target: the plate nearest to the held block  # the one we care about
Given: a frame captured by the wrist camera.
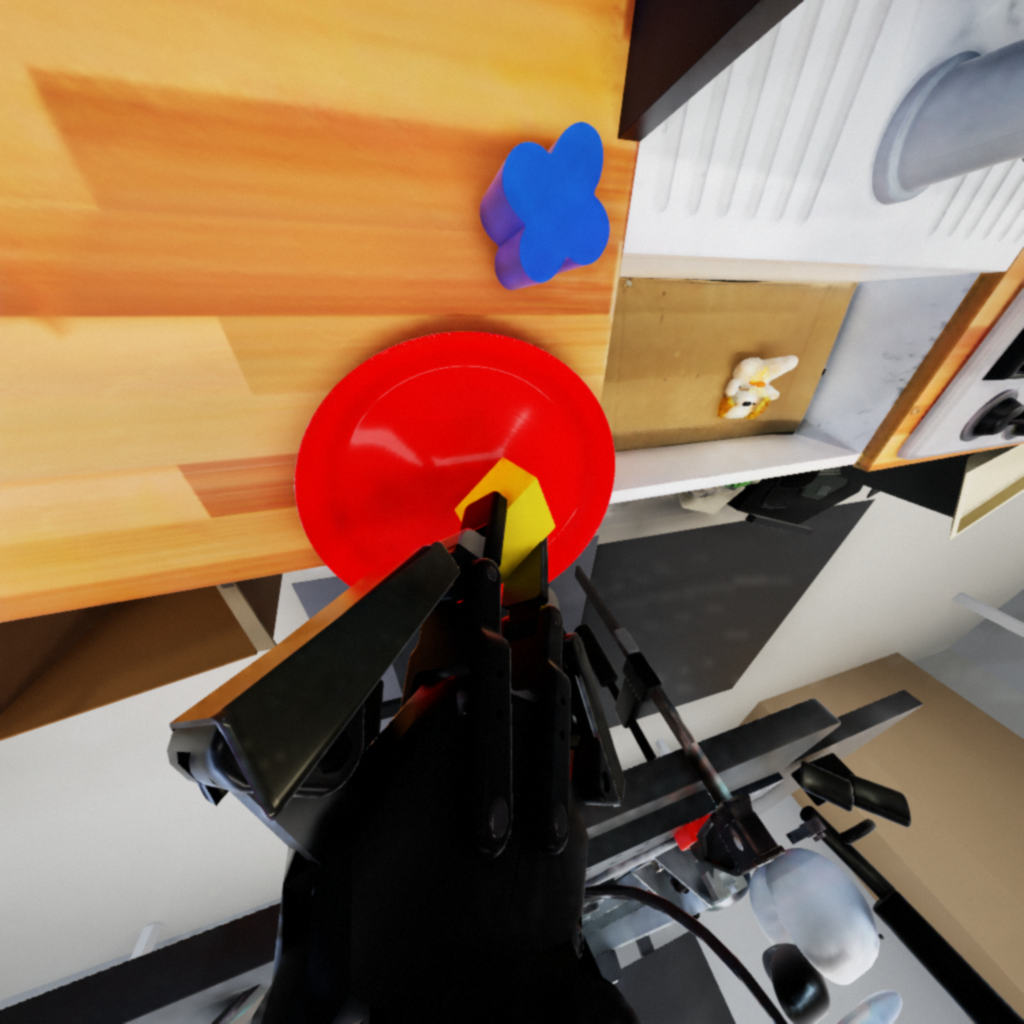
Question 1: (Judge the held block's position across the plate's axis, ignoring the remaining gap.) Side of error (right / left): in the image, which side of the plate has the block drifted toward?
Right
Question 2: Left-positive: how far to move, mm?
7.7 mm
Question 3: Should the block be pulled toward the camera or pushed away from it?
pushed
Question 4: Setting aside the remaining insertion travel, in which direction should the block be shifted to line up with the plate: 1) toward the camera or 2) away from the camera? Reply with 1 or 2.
2
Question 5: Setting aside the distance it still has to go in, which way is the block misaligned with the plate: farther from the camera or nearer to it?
Nearer
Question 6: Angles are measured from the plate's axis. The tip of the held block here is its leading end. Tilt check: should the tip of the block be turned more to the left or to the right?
right
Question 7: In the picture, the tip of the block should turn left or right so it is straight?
right
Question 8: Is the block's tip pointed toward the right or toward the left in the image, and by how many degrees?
Toward the left, 9°
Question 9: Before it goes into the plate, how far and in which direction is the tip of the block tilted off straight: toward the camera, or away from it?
6° away from the camera
